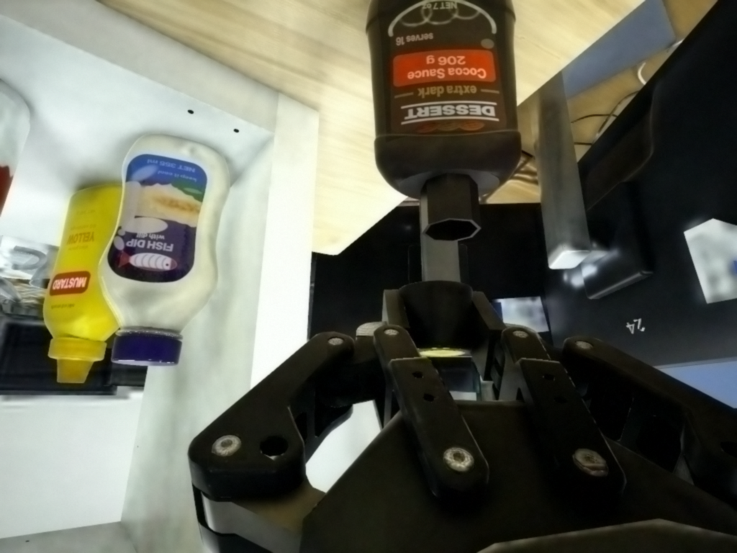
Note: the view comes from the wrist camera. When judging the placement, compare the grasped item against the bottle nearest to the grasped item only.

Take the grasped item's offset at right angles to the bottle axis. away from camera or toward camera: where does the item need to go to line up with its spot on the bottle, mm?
away from camera, 1.9 mm
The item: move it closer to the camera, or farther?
Farther
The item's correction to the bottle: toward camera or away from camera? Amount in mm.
Away from camera, 1.9 mm.
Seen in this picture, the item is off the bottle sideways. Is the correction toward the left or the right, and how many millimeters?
Toward the right, 8.6 mm
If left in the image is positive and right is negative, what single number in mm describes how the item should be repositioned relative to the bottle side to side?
-8.6 mm
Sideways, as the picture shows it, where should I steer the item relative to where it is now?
Further right
